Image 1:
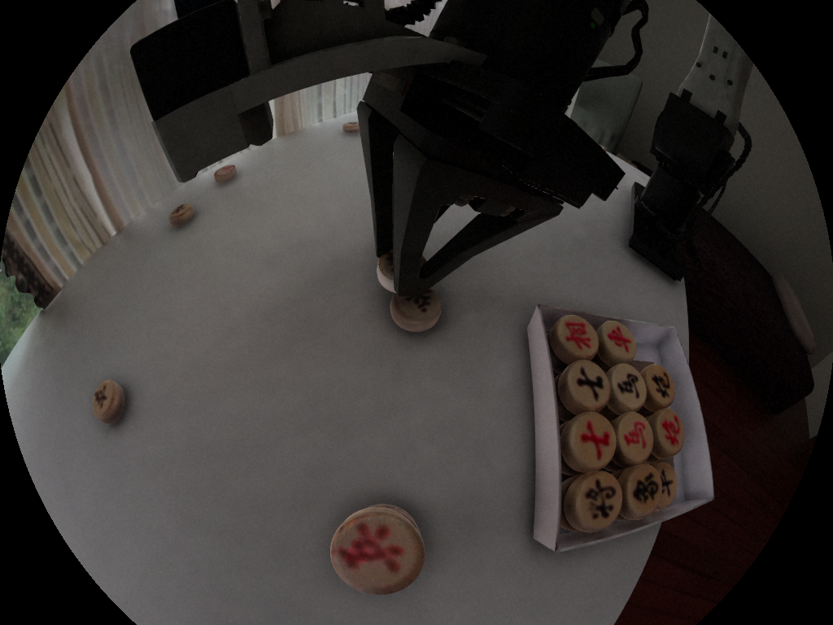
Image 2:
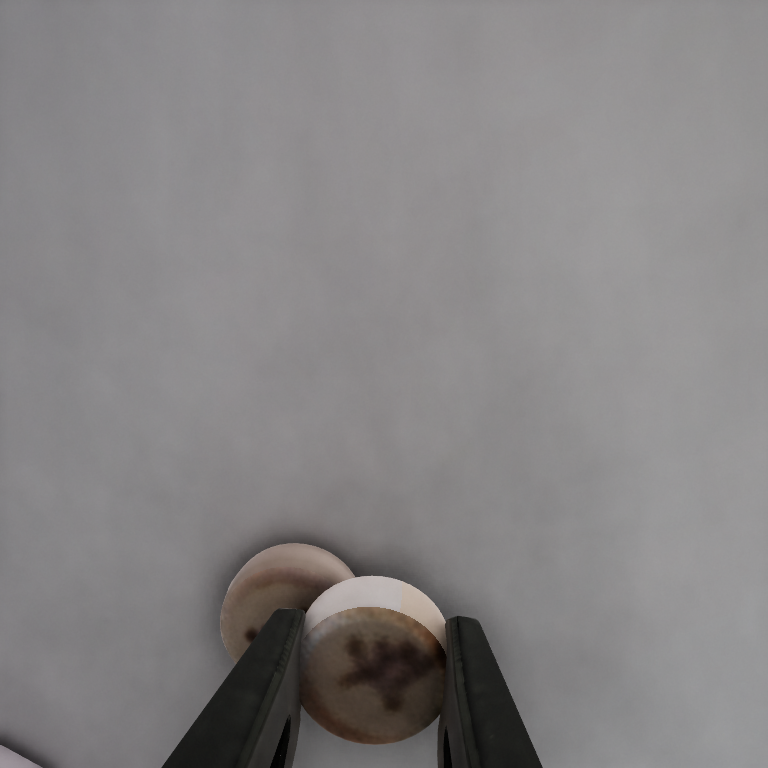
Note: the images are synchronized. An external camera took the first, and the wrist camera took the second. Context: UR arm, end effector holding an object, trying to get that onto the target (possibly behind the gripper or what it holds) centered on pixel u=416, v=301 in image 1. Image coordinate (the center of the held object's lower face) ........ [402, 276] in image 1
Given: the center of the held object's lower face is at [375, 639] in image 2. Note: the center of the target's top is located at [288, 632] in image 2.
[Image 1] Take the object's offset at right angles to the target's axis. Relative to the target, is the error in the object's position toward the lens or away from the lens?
Away from the lens
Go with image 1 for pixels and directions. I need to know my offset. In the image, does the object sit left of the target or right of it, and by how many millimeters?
Left of it, 9 mm
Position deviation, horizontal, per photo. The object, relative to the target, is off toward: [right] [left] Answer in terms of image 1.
Left
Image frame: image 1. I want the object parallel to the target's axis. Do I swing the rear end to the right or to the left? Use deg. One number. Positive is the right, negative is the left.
-1
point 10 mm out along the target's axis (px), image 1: [418, 288]
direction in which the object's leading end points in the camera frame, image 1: [-0.09, 0.59, 0.81]
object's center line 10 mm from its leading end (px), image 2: [371, 680]
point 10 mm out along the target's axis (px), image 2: [276, 669]
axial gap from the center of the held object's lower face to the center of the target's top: 3 mm
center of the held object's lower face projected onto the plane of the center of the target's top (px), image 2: [375, 629]
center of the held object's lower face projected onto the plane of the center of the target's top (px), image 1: [402, 280]
